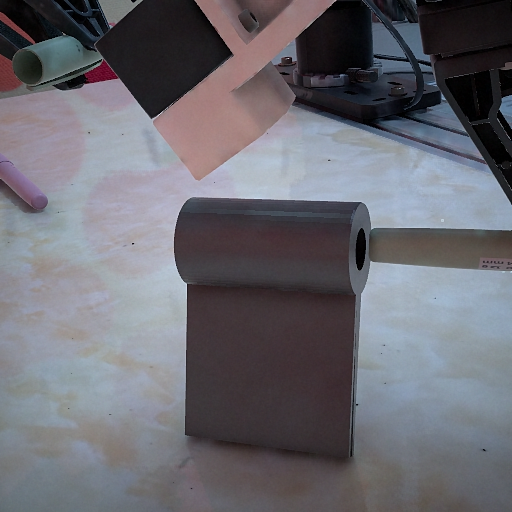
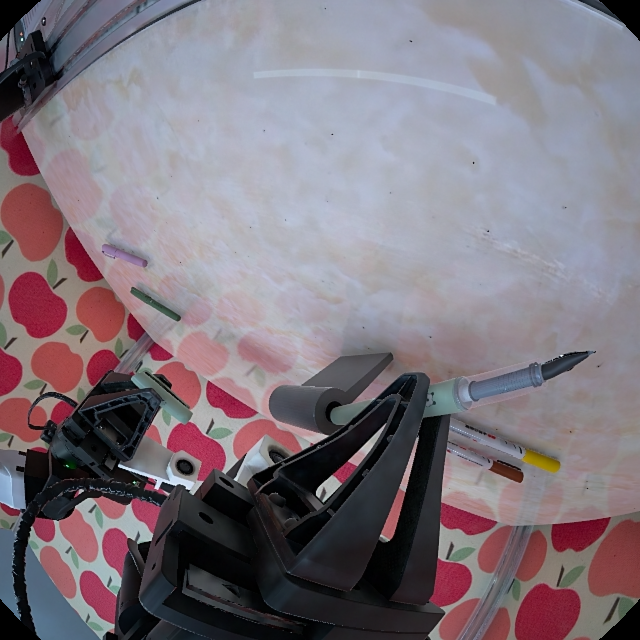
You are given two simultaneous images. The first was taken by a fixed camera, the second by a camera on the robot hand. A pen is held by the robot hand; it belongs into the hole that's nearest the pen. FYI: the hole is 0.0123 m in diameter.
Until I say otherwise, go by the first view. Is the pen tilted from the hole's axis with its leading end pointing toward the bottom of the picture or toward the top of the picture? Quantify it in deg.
0°

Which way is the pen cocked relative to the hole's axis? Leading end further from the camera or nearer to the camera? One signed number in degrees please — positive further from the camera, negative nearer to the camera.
-13

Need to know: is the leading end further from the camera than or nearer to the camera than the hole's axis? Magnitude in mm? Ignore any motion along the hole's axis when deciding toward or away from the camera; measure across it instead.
nearer, 1.5 mm

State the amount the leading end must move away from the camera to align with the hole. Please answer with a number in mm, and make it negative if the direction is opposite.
1.5

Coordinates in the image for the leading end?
(368, 244)

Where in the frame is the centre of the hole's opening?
(360, 249)

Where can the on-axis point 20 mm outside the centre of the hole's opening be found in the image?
(430, 252)

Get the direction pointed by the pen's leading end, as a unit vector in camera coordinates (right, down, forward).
[-0.99, -0.05, 0.14]

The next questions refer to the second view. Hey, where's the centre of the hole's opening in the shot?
(334, 412)

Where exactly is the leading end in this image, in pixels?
(336, 416)

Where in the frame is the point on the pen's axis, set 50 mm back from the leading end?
(402, 406)

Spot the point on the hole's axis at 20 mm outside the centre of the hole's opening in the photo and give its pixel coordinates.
(359, 415)

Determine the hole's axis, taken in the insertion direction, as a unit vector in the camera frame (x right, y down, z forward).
[-0.59, 0.15, 0.79]

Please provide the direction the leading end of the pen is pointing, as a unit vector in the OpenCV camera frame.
[-0.49, 0.34, 0.80]

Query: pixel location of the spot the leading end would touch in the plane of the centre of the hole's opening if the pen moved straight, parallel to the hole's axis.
(333, 415)

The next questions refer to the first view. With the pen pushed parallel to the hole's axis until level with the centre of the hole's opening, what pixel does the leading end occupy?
(359, 244)

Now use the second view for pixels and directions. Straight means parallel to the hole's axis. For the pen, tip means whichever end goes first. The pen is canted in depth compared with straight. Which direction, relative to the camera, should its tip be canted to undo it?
Toward the camera
